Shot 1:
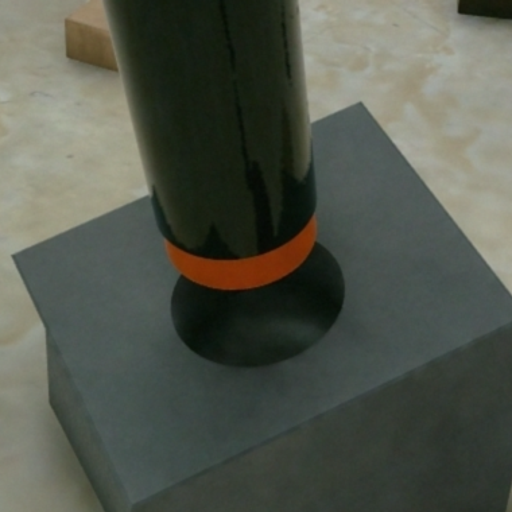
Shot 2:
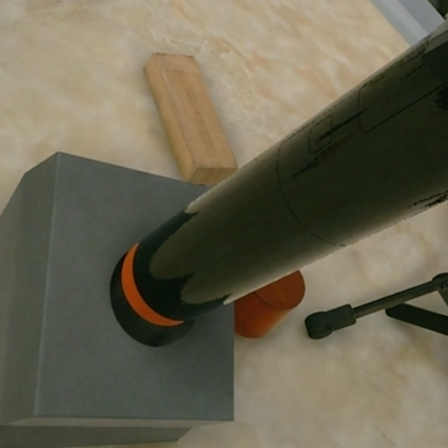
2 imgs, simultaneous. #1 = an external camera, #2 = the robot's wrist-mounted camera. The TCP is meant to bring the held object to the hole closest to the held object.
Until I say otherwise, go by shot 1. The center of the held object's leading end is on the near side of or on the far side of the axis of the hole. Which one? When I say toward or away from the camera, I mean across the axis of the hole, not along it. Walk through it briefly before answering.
Shot 1: leading end at [241, 238], hole at [257, 295]
Shot 2: leading end at [161, 281], hole at [156, 293]
Let g be the gap along the axis, d the offset away from shot 1's camera, and s the offset to the right in shot 1
s ≈ 0.0 mm
In shot 1 it looks 12.2 mm out along the axis: 0.65 g + 0.76 d = 12.2
In shot 2 it looks 2.9 mm out along the axis: 0.56 g - 0.67 d + 0.49 s = 2.9
Solving: g = 12.1 mm, d = 5.7 mm
So: far side

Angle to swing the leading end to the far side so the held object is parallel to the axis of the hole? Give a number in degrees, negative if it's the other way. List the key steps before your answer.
If it were straight, the held object would be seen about 43° from end-on
It's seen about 47° from end-on
Its back end leans 47 - 43 = 4° to the far side, so its leading end points to the near side
So: 4

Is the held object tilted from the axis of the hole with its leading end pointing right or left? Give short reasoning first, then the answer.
Leading end at [241, 238]
50 mm back along its center line: [208, 38]
If it were straight, that would be at [191, 54]
The difference has a component of 20.8 px right
At about 5.55 px/mm, that's 20.8 / 5.55 = 3.7 mm
Its back end leans asin(3.7 / 50) = 4° that way, so its leading end points left
So: left
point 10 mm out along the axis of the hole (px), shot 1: [248, 265]
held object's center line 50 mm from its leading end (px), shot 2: [243, 233]
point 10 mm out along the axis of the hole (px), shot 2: [172, 288]
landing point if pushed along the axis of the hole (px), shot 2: [143, 288]
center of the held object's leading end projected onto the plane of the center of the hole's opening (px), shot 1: [251, 275]

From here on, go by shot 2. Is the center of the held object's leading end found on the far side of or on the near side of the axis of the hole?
near side

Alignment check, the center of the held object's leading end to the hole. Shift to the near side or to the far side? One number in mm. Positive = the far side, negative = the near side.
4.6

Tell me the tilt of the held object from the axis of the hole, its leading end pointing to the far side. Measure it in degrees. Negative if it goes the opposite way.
1
